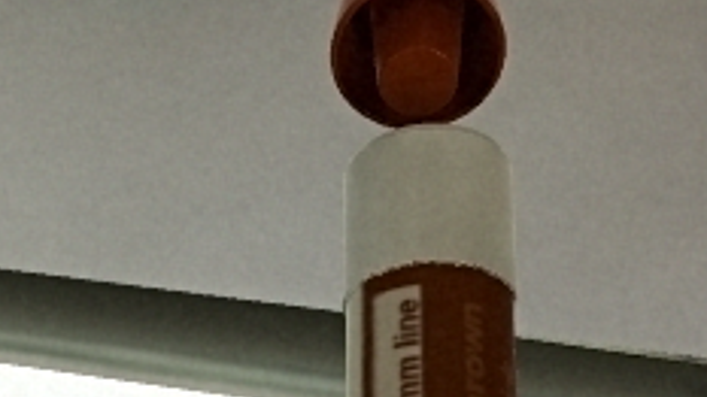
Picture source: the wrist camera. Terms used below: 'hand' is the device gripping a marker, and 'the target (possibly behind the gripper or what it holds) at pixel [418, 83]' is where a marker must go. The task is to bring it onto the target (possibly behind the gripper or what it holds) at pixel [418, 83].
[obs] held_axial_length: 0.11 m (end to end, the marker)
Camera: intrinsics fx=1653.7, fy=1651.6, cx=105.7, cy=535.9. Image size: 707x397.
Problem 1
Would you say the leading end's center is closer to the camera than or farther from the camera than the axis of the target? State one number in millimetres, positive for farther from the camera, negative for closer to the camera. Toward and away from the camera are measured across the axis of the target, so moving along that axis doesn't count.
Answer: 7
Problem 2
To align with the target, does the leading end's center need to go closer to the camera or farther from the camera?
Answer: Closer
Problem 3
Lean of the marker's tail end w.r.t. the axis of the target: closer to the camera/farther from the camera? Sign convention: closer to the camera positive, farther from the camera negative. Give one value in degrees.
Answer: -21
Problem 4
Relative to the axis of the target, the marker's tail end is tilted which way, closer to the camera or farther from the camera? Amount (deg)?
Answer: Farther, 21 degrees
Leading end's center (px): (426, 170)
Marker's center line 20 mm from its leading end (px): (430, 334)
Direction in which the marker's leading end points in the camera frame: [0.05, -0.92, 0.38]
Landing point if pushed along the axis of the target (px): (425, 137)
